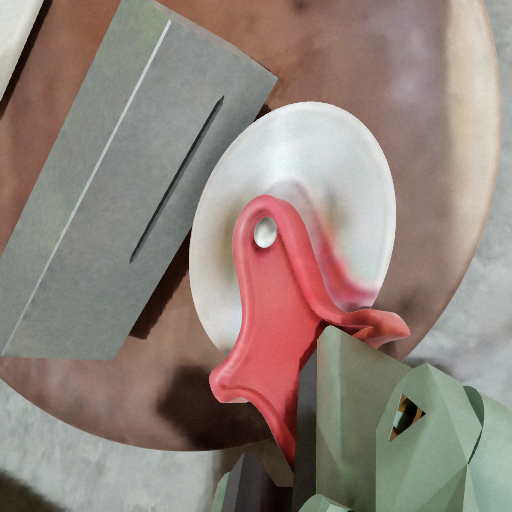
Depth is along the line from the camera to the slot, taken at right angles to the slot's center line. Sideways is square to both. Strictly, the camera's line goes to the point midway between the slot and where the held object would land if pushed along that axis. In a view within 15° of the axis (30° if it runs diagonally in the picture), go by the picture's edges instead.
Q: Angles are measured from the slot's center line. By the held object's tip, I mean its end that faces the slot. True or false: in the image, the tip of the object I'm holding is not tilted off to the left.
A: True
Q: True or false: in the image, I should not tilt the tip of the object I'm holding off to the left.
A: False
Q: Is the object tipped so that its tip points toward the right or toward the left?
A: Its tip points toward the right.
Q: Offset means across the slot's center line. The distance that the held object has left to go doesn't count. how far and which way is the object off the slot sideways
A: 13 mm right
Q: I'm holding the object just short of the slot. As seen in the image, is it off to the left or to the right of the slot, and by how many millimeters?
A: To the right, 13 mm
